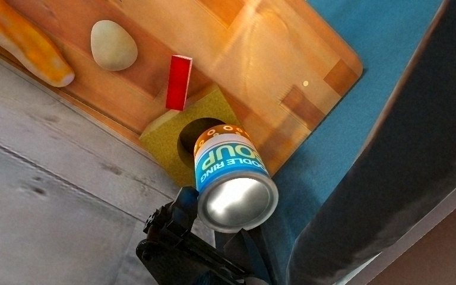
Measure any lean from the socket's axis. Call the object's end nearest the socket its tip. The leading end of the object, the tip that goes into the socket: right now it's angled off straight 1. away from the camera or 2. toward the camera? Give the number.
2

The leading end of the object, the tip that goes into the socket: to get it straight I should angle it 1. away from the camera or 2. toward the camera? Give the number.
1

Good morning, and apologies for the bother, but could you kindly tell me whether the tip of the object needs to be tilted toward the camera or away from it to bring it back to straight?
Away

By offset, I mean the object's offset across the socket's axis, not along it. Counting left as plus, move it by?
16 mm

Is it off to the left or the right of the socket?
right

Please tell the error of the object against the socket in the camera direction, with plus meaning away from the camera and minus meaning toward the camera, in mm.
+6 mm

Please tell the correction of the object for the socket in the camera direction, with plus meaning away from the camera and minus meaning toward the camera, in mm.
-6 mm
